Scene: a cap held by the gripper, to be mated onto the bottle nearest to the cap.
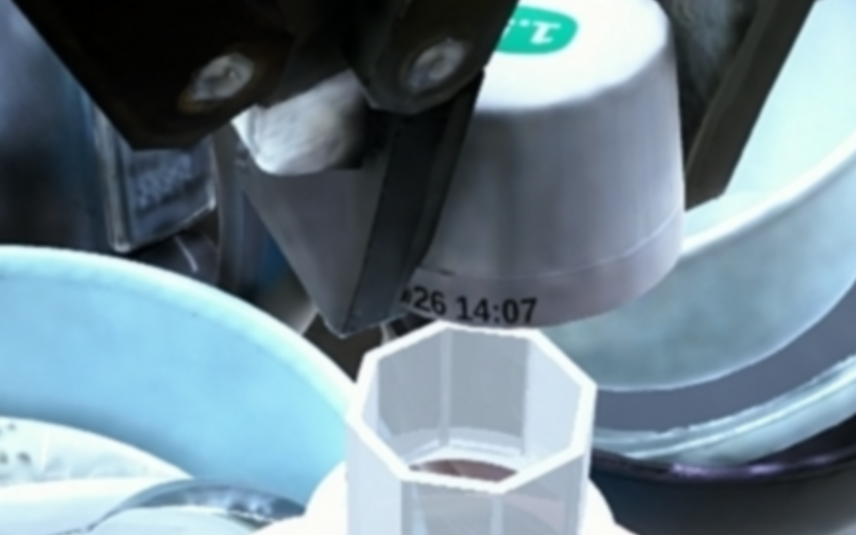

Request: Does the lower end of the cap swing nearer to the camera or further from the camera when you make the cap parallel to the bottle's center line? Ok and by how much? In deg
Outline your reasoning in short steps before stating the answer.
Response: Lower end at (516, 236)
20 mm back along its center line: (508, 47)
If it were straight, that would be at (525, 61)
The difference has a component of 15.6 px further from the camera
At about 6.54 px/mm, that's 15.6 / 6.54 = 2.4 mm
Its top leans asin(2.4 / 20) = 7° that way, so its lower end points nearer to the camera
So: 7° further
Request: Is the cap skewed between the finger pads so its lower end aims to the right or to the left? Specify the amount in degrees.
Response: 0°
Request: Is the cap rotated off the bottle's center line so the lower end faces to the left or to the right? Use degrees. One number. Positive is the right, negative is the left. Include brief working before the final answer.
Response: Lower end at (516, 236)
20 mm back along its center line: (508, 47)
If it were straight, that would be at (525, 61)
The difference has a component of 17.8 px to the left
At about 11.3 px/mm, that's 17.8 / 11.3 = 1.6 mm
Its top leans asin(1.6 / 20) = 5° that way, so its lower end points to the right
So: 5
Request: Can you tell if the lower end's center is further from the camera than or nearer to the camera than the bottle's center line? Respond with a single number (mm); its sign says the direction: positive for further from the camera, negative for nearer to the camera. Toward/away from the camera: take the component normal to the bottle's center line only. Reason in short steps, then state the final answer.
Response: Lower end at (516, 236), bottle at (471, 401)
Gap along the axis ≈ 19.7 mm
Pushed straight on, it lands at (508, 387)
Its miss has a component of 15.5 px further from the camera
Scale that way ≈ 6.9 px/mm
Offset = 15.5 / 6.9 = 2.2 mm
So: 2.2
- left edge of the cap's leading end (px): (349, 240)
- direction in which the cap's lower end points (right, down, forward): [0.06, 0.80, 0.60]
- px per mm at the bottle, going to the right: 10.0
